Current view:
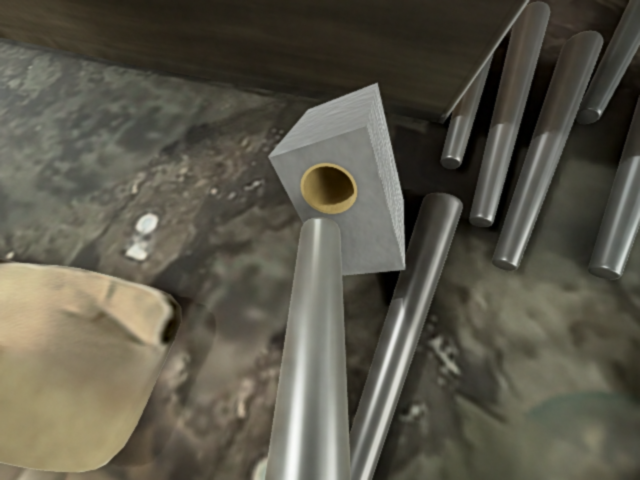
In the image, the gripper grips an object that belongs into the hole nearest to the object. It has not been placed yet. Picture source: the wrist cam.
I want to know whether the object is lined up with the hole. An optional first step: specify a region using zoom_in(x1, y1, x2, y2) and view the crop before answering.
zoom_in(160, 100, 480, 420)
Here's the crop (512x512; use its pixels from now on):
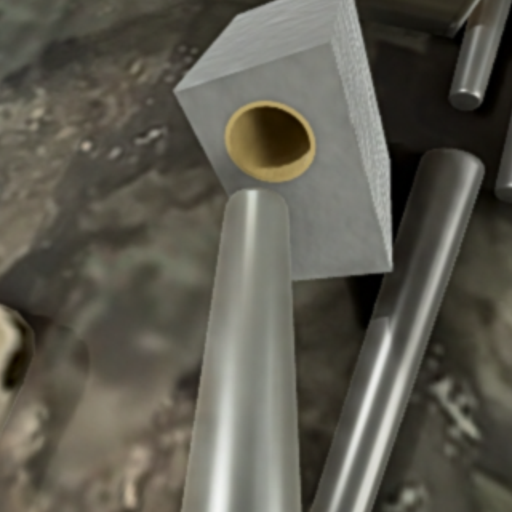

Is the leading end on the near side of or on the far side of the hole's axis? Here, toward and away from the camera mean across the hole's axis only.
Far side

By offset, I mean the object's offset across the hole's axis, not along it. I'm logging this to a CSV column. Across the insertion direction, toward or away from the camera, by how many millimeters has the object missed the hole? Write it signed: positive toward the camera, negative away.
-6

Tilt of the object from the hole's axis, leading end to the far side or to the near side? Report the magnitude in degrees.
8° to the near side

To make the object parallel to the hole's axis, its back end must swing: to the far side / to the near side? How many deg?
8° to the near side

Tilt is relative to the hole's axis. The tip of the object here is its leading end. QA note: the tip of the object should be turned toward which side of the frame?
Right

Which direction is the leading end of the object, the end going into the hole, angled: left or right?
left

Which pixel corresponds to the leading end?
(257, 205)

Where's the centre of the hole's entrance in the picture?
(269, 144)

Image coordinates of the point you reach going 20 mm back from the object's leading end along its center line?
(251, 317)

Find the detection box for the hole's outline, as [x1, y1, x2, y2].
[229, 106, 310, 178]

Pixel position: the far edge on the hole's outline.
(258, 175)

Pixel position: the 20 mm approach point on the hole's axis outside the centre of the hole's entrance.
(240, 219)

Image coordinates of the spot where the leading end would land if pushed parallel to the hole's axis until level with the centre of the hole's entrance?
(267, 174)

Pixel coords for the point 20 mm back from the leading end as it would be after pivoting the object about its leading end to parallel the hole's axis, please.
(224, 300)
